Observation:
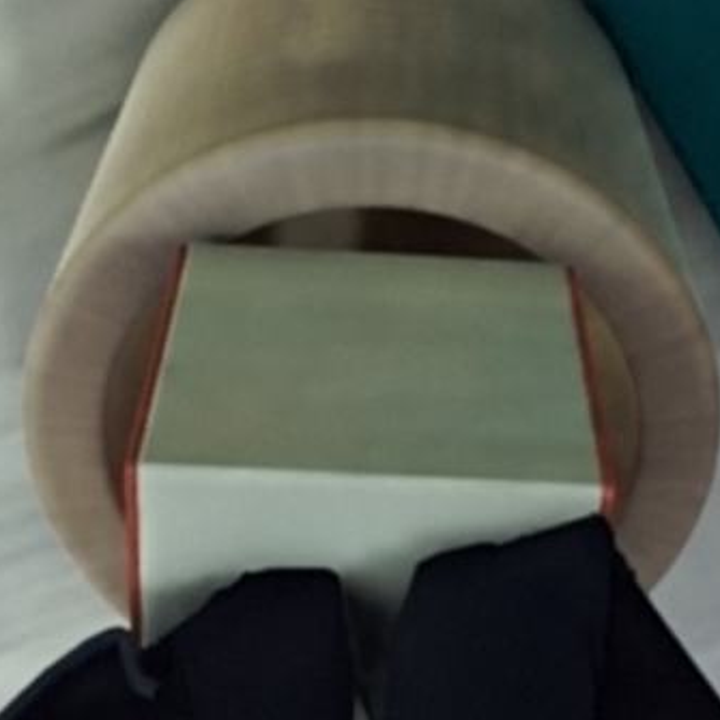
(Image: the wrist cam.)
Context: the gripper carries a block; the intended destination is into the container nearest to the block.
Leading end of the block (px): (369, 408)
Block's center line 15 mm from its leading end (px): (365, 523)
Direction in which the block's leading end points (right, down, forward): [-0.03, -0.53, 0.85]
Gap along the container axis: 1 mm
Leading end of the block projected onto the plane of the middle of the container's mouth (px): (369, 401)
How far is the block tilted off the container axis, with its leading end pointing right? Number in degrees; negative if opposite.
0
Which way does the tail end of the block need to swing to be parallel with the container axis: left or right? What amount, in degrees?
0°
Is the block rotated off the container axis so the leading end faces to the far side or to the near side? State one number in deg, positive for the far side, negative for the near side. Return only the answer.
-2
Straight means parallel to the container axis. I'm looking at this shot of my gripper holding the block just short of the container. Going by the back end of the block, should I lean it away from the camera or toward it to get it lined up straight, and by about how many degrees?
Toward the camera, 2°
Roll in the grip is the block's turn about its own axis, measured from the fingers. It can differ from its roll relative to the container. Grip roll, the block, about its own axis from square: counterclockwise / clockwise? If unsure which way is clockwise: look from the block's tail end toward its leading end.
Clockwise
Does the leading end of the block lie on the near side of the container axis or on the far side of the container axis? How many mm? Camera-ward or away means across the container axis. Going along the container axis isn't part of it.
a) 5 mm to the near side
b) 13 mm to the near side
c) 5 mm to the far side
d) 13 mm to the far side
a
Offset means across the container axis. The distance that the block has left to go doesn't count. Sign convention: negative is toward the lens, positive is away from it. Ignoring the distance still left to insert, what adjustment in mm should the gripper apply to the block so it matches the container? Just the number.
5
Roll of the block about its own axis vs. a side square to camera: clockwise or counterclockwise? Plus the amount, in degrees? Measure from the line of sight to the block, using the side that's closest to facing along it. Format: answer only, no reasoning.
1° clockwise
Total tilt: 2°
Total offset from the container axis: 5 mm
